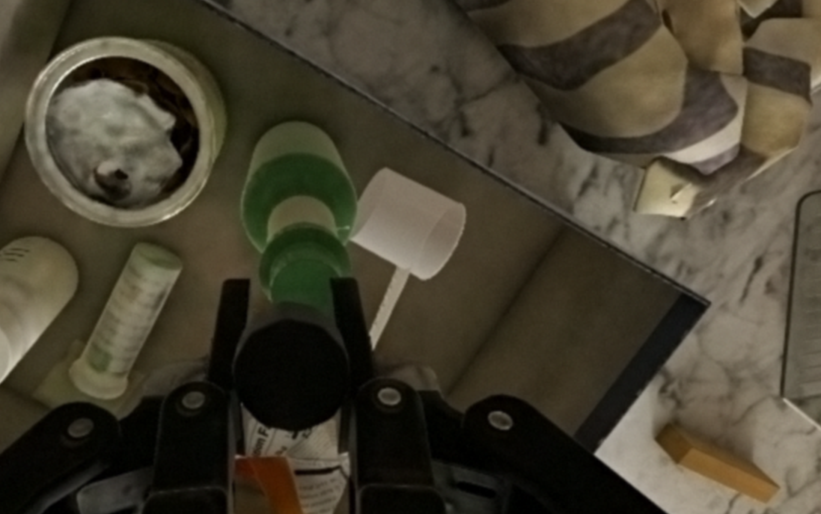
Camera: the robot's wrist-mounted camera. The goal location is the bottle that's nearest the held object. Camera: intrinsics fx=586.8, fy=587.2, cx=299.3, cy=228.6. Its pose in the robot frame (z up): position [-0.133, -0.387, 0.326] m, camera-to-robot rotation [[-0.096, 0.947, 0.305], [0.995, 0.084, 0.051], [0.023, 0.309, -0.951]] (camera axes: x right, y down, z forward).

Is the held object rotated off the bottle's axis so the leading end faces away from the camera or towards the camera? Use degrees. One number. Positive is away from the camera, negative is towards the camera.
+10

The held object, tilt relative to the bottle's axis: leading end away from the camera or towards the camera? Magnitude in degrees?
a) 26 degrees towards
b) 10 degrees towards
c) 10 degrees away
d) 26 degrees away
c

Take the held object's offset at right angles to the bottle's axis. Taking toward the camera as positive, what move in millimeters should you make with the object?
-3.4 mm

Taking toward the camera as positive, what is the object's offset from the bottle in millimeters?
3.4 mm

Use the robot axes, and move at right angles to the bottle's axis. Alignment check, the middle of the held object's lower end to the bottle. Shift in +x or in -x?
+x

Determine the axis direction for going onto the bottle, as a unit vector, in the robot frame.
[0.00, 0.00, -1.00]

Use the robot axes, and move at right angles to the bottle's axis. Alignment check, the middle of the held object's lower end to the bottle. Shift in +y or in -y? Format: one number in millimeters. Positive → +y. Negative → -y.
+5.0

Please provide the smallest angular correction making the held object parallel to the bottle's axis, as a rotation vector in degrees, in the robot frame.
[-2, 10, 0]
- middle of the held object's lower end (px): (291, 352)
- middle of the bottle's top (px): (307, 293)
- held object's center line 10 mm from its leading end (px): (290, 369)
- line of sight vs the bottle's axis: 24 degrees
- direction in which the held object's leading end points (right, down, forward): [-0.01, -0.13, 0.99]
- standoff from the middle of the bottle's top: 37.1 mm
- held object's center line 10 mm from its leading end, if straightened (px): (291, 377)
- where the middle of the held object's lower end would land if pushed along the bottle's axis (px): (289, 283)
